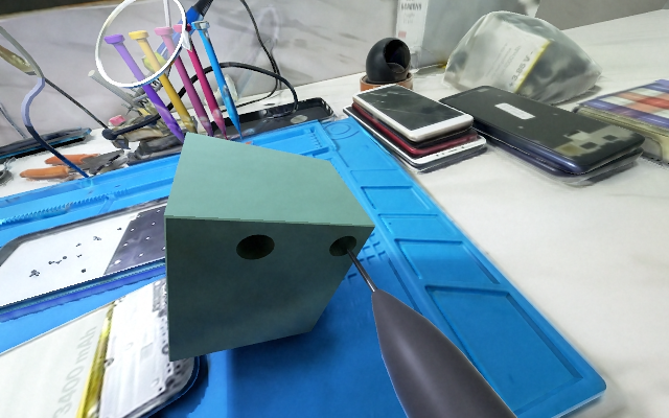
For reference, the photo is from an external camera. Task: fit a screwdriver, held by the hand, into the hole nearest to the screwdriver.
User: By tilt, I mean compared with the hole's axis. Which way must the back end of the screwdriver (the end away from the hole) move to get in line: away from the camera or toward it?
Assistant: Away from the camera
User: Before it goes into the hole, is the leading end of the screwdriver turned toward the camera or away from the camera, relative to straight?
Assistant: away
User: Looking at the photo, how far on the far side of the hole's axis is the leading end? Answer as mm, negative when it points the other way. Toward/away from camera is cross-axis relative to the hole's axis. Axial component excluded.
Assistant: 1.4
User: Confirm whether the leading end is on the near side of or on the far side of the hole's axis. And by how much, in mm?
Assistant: 1.4 mm to the far side
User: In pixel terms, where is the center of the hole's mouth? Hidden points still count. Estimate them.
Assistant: (343, 246)
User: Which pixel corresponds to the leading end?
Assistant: (347, 248)
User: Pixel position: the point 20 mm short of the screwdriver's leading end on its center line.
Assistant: (371, 285)
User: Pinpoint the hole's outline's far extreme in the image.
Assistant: (347, 253)
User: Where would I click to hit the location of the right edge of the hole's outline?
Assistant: (356, 239)
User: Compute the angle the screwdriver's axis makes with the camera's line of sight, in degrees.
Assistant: 37.6
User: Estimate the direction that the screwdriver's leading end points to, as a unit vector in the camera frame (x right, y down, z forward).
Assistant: [-0.29, -0.36, 0.89]
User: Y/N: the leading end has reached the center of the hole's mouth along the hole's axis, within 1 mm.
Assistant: Yes
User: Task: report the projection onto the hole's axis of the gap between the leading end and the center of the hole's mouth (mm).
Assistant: 0.7
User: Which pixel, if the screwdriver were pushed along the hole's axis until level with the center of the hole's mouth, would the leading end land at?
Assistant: (346, 247)
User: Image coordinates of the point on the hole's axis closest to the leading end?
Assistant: (344, 248)
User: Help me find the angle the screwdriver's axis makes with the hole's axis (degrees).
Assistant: 18.9
